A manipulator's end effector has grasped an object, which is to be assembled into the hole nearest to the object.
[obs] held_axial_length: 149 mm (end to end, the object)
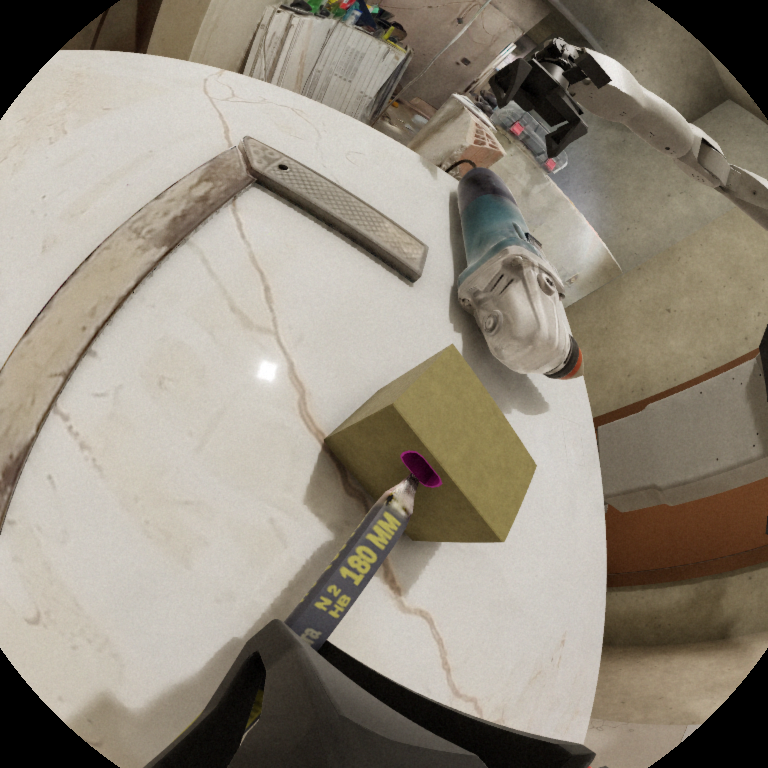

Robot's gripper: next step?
Tilt the object's back end 4° left, pivoting on its leading end. Shift the object 4.0 mm toward the camera. Then slide it straight in.
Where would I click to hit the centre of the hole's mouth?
(421, 469)
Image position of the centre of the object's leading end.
(415, 477)
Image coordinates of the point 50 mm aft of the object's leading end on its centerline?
(333, 592)
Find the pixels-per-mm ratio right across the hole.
2.8
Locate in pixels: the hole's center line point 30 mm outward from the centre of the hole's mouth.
(370, 533)
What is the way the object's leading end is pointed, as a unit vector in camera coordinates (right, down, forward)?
[0.53, -0.57, 0.63]
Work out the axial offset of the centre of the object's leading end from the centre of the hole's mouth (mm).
1.5 mm
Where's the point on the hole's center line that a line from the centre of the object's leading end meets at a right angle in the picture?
(418, 472)
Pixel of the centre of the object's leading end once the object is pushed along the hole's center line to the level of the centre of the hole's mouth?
(417, 474)
